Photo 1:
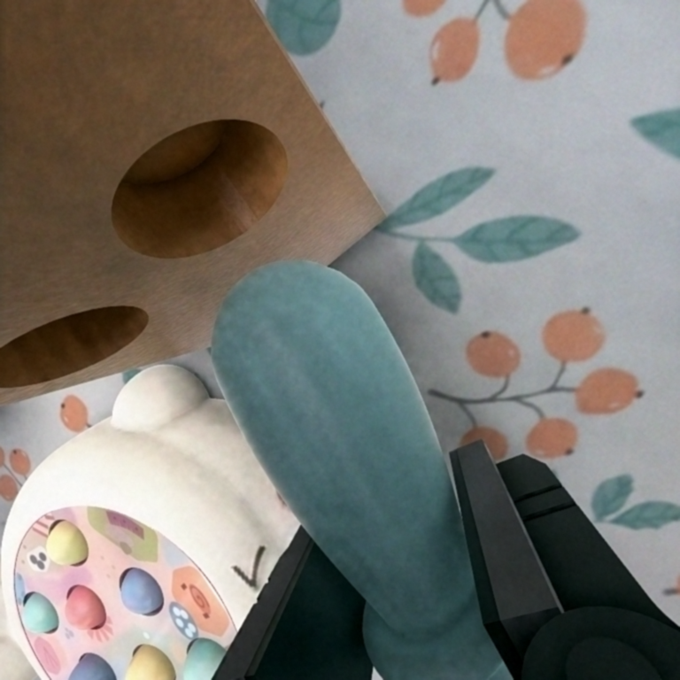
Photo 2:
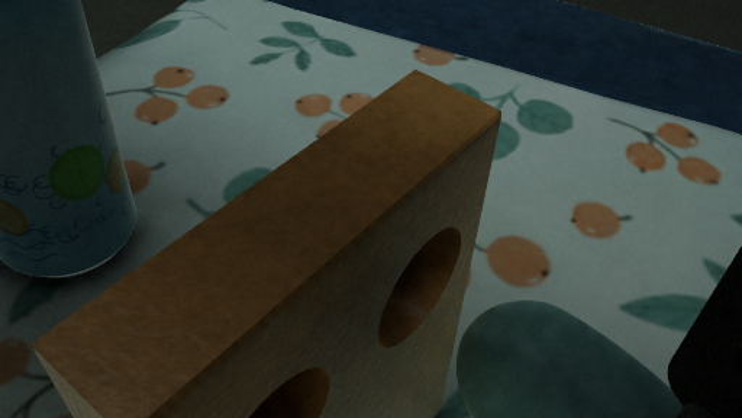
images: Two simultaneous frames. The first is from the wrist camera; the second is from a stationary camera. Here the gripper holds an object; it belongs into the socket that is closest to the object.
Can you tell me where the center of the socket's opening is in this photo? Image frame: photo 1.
[212, 201]

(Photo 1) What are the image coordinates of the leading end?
[261, 271]

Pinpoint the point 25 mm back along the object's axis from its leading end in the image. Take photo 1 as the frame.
[324, 390]

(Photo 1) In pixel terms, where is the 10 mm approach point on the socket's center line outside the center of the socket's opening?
[243, 246]

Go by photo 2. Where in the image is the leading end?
[470, 329]

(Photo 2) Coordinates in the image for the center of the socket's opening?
[421, 288]

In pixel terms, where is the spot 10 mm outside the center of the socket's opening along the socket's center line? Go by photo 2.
[456, 311]

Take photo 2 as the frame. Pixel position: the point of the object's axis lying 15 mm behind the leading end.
[524, 370]

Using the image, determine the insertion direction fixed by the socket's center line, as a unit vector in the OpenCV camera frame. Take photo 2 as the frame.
[-0.77, -0.47, 0.43]

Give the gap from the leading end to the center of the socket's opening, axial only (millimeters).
15

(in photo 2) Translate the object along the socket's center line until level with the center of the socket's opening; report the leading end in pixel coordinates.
[418, 295]

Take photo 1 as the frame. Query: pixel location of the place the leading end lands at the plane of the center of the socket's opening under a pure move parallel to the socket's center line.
[216, 207]

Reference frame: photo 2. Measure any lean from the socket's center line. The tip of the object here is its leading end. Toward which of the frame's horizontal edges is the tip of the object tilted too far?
Toward the top edge

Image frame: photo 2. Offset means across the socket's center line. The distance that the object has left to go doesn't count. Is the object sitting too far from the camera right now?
Yes

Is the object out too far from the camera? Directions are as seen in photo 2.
Yes

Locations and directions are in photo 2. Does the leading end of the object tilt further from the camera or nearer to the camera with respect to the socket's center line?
further

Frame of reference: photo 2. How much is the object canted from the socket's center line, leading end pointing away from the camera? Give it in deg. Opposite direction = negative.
+6
